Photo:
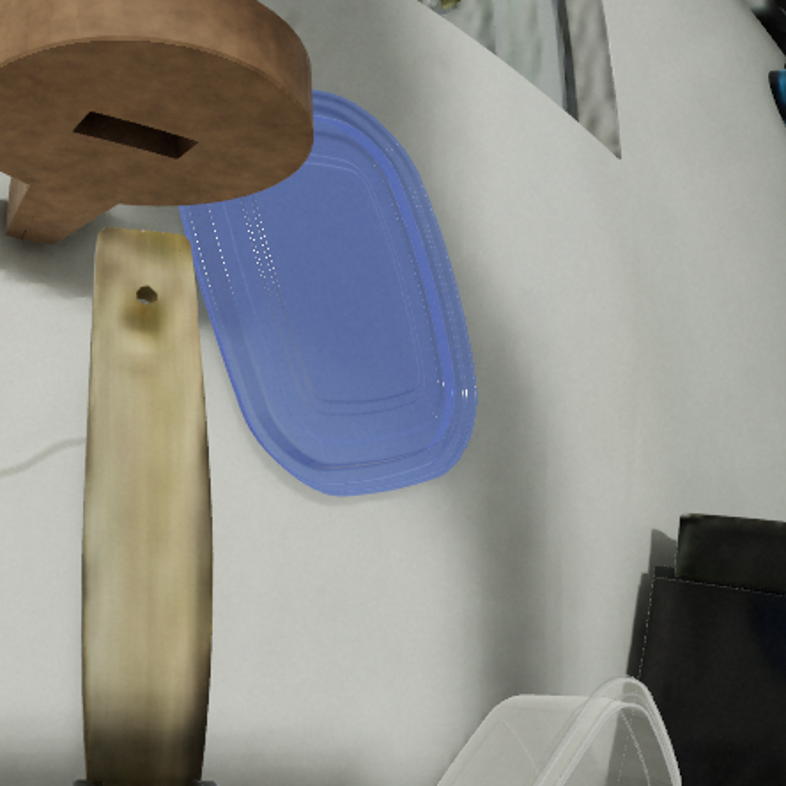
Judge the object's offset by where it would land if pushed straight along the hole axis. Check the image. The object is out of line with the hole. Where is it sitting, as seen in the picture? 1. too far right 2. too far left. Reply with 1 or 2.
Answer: 1

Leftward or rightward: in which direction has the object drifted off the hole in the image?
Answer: Rightward

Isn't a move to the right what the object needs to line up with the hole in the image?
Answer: No

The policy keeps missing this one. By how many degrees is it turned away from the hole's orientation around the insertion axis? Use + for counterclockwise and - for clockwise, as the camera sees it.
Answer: 17°

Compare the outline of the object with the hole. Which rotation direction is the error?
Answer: Counterclockwise

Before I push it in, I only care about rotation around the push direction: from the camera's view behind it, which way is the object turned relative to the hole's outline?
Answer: Counterclockwise

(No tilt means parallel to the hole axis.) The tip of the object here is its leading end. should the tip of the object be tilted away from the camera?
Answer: no

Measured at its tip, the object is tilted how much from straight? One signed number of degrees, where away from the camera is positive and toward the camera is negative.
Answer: +11°

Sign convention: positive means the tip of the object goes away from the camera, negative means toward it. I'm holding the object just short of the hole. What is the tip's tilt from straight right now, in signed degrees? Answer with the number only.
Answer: 11

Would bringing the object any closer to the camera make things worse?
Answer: No
